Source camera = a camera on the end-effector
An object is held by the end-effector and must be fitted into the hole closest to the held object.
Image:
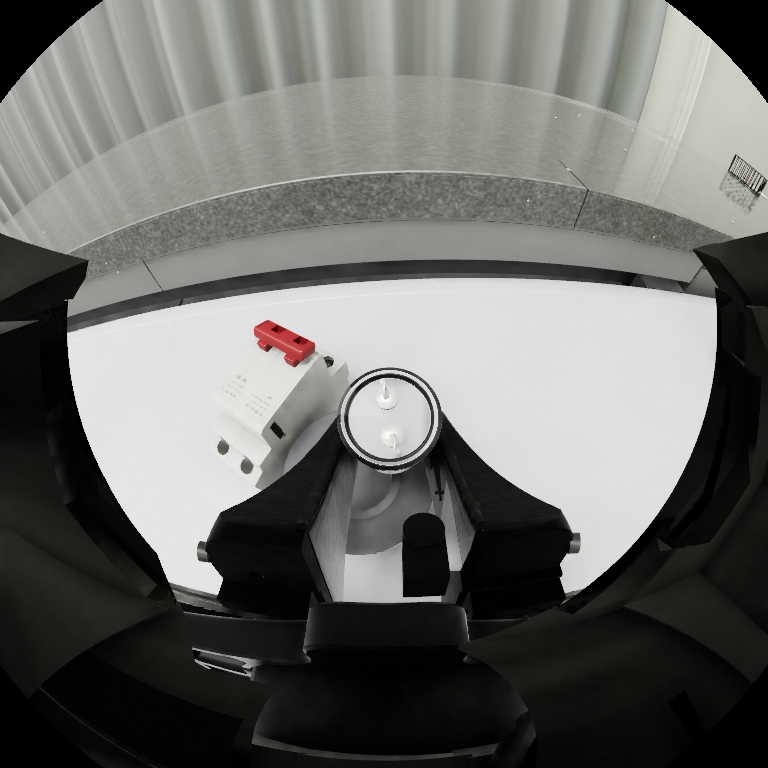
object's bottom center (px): (390, 438)
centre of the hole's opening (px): (356, 476)
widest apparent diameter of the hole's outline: 70 px
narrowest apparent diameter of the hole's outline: 66 px
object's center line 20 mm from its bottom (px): (390, 430)
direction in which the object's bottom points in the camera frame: [0.03, 0.29, 0.96]
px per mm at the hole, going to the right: 2.3
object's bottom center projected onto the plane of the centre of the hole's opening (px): (391, 452)

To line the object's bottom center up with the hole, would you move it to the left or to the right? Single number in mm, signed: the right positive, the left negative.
-17.3

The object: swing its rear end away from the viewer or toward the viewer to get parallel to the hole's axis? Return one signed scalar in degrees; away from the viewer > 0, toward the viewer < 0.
12

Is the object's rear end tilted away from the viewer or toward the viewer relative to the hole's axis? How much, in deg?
12° toward

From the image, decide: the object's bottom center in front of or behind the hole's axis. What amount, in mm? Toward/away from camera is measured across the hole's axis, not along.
7.2 mm behind

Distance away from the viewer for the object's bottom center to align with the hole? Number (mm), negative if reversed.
-7.2

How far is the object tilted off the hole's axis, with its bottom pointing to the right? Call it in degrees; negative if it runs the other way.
3
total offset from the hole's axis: 18.7 mm
